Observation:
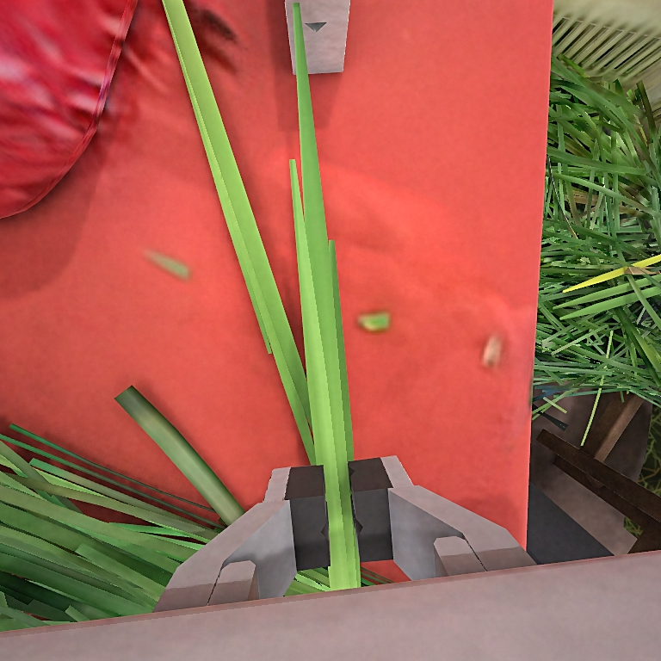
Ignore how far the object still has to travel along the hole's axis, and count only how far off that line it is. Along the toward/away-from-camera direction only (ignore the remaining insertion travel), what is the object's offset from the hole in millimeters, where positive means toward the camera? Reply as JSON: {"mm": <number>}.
{"mm": 8}

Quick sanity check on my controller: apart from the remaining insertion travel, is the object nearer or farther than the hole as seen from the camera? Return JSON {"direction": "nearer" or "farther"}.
{"direction": "nearer"}

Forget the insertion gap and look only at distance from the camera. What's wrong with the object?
Too close to the camera.

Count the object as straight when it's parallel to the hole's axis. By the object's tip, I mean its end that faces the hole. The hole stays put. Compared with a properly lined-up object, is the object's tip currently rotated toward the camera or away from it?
The tip is rotated 5° away from the camera.

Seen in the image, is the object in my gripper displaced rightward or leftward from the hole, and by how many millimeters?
Leftward, 5 mm

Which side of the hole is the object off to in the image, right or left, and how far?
Left, 5 mm

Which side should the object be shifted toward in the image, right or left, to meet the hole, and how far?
Right, 5 mm
